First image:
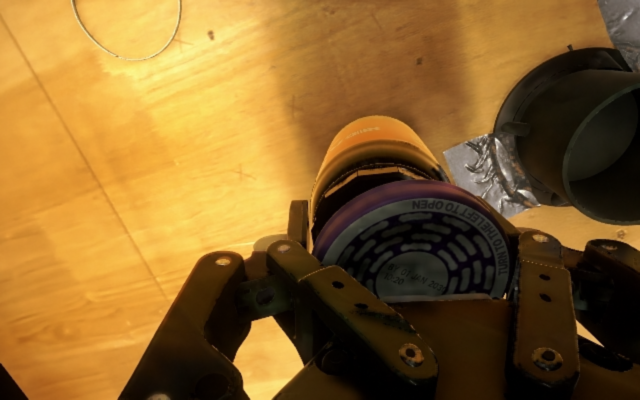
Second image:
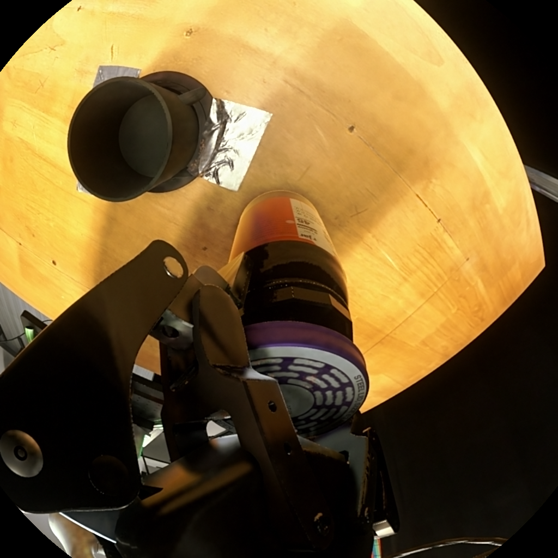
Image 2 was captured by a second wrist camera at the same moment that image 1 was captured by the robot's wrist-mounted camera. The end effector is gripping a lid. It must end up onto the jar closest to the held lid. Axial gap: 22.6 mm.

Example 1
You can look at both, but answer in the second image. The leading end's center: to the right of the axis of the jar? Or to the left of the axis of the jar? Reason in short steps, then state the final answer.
Leading end at (281, 387), jar at (289, 347)
Gap along the axis ≈ 22.6 mm
Pushed straight on, it lands at (278, 342)
Its miss has a component of 10.8 px to the left
Scale that way ≈ 2.21 px/mm
Offset = 10.8 / 2.21 = 4.9 mm
Answer: Left
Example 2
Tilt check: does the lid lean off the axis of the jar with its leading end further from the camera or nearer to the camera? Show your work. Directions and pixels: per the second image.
Leading end at (281, 387)
10 mm back along its center line: (281, 408)
If it were straight, that would be at (282, 410)
The difference has a component of 1.7 px nearer to the camera
At about 0.97 px/mm, that's 1.7 / 0.97 = 1.8 mm
Its rear end leans asin(1.8 / 10) = 10° that way, so its leading end points further from the camera
Answer: Further
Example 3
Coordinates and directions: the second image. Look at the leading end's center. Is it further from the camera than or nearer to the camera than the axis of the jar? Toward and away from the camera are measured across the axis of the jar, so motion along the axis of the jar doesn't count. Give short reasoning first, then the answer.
The second image: leading end at (281, 387), jar at (289, 347)
The first image: leading end at (406, 268), jar at (384, 242)
Let g be the gap along the axis, d the offset away from the second image's camera, and s the offset to the right in the second image
s ≈ -4.9 mm
In the second image it looks 15.7 mm out along the axis: 0.8 g + 0.59 d + 0.02 s = 15.7
In the first image it looks 9.6 mm out along the axis: 0.46 g - 0.6 d + 0.66 s = 9.6
Solving: g = 22.7 mm, d = -4.0 mm
Answer: Nearer
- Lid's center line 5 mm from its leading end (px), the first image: (409, 277)
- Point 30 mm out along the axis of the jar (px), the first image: (389, 283)
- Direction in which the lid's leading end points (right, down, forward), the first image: [-0.03, -0.43, 0.90]
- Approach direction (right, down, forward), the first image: [0.11, -0.35, 0.93]
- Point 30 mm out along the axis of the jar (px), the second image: (295, 407)
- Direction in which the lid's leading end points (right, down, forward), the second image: [-0.02, -0.46, 0.89]
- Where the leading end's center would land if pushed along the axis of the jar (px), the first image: (400, 238)
